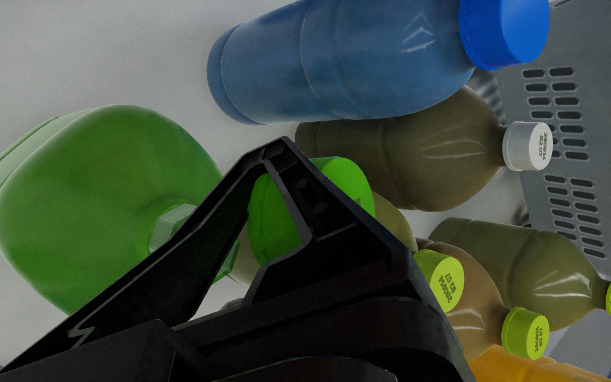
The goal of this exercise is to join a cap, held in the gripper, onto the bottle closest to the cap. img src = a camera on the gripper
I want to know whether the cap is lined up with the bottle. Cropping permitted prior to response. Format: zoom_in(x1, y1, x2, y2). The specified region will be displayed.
zoom_in(100, 60, 360, 320)
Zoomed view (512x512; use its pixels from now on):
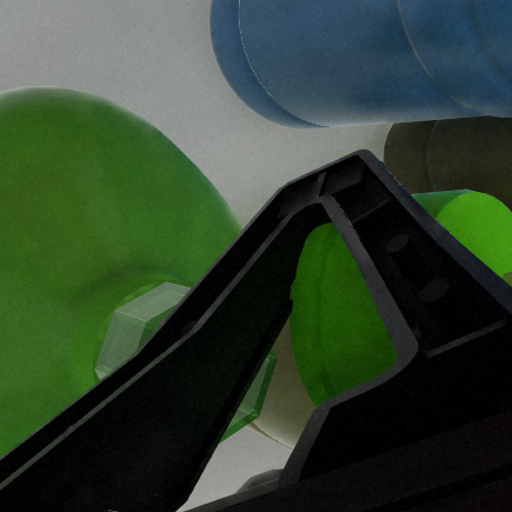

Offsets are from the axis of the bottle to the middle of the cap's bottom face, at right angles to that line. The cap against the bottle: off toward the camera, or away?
away

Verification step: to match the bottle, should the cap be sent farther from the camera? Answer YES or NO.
NO

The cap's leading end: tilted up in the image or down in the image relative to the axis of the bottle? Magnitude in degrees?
12° down

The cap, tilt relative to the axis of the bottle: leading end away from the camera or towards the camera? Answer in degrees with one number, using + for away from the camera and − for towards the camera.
-13

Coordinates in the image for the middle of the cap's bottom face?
(373, 314)

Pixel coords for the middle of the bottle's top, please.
(205, 371)

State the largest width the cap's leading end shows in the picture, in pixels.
243

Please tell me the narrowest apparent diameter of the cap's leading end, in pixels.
153

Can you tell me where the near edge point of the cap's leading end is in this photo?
(292, 277)

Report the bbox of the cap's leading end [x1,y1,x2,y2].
[289, 194, 442, 437]

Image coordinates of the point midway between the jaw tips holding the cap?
(392, 265)

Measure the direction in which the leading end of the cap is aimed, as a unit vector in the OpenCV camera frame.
[-0.80, 0.06, 0.60]

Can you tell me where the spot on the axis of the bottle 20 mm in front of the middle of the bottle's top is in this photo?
(265, 395)

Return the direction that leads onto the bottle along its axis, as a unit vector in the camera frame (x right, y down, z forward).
[-0.60, -0.08, 0.80]

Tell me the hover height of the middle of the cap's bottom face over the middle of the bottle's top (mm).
34.4

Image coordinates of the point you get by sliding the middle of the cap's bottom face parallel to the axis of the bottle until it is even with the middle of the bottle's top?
(252, 288)

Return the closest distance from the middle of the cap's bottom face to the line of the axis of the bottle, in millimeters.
15.3
